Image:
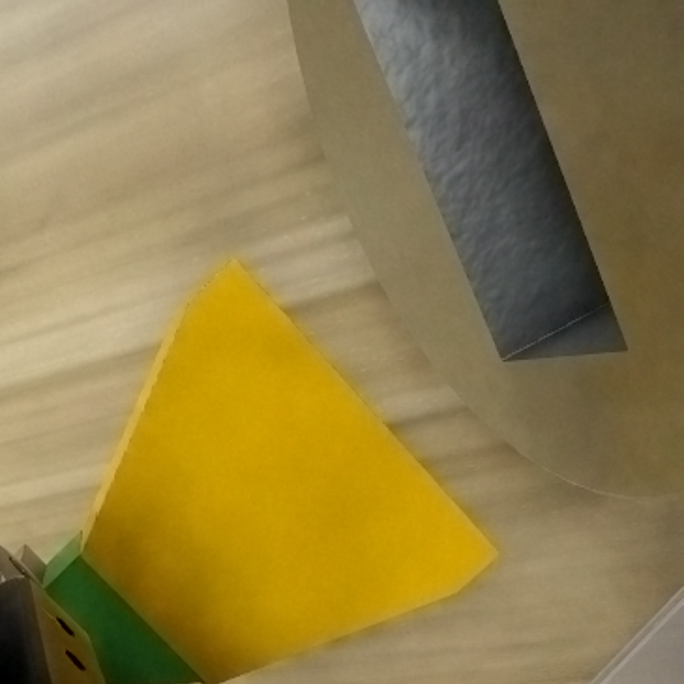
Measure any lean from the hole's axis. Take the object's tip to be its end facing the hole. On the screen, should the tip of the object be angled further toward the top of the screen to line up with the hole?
No

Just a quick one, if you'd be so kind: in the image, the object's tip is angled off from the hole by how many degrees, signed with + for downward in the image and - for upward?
-16°

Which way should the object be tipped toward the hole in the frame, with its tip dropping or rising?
dropping

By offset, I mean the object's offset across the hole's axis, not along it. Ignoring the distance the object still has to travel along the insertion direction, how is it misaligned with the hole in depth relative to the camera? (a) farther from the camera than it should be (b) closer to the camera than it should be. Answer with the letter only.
a

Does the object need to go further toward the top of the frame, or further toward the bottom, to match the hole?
Further toward the top
